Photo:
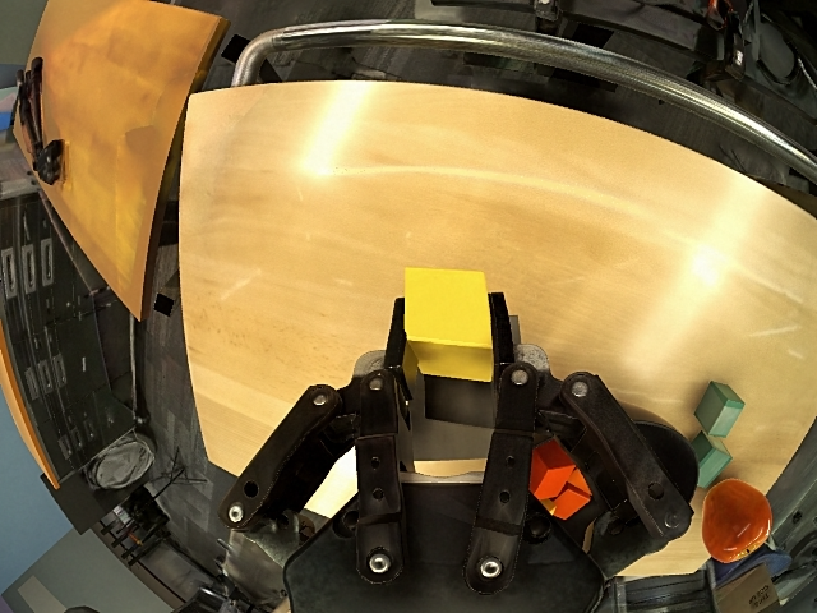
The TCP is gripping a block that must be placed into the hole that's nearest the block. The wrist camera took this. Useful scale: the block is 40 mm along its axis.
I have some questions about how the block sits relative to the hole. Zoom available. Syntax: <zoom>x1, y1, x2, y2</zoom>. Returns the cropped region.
<zoom>350, 220, 620, 490</zoom>
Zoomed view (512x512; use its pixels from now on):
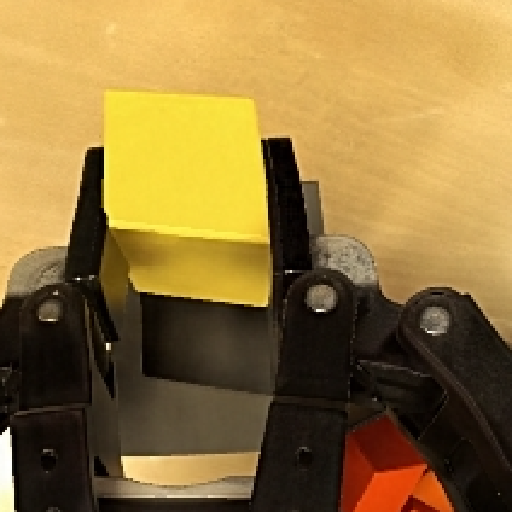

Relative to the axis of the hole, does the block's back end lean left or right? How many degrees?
left, 7°

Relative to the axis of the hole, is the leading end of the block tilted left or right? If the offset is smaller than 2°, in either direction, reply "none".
right

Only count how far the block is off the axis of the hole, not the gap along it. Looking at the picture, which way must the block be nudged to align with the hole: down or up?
Down

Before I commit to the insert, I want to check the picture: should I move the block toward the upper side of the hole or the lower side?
Move it toward the lower side in the picture.

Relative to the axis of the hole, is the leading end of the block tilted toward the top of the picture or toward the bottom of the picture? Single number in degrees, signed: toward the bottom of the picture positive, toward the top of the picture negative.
6

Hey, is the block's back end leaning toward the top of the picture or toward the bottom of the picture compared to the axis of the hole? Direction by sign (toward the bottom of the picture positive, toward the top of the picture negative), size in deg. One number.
-6

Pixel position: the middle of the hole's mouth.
(208, 317)

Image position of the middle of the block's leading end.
(197, 238)

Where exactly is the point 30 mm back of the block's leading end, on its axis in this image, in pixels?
(186, 181)

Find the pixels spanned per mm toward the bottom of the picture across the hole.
3.9

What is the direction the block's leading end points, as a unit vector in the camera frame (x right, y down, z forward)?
[0.19, 0.49, 0.85]

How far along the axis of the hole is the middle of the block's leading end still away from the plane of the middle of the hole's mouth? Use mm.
Can't tell exactly from nearly end-on: about 0 to 18 mm. A side view would help.

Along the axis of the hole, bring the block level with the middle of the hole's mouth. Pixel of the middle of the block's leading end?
(196, 244)
